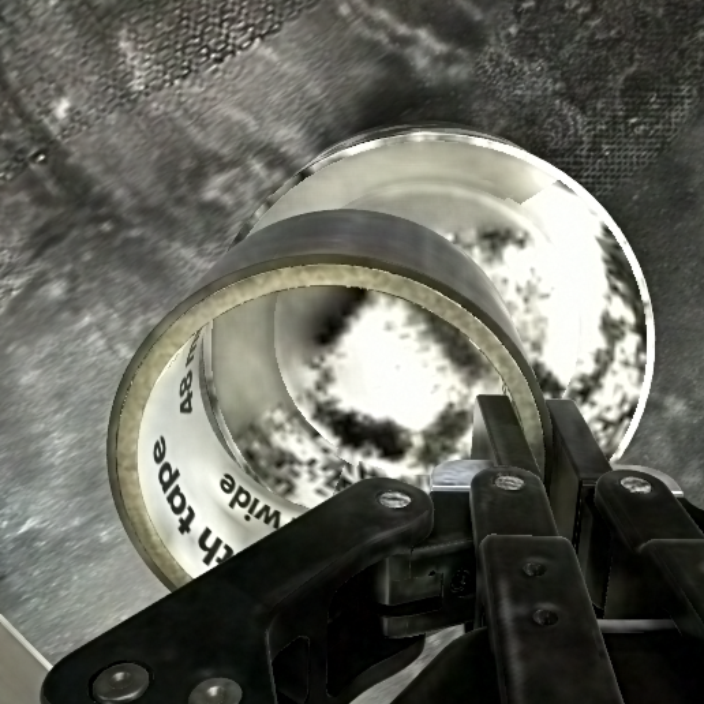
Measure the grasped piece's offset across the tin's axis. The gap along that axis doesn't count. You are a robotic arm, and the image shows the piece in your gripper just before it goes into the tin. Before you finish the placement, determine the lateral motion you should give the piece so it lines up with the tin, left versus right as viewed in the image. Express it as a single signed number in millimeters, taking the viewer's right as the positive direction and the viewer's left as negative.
+21 mm
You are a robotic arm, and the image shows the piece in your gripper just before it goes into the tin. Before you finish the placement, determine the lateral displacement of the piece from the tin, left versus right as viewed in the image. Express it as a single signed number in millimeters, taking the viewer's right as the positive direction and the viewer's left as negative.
-21 mm
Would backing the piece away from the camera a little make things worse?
Yes
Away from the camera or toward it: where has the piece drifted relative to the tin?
Away from it
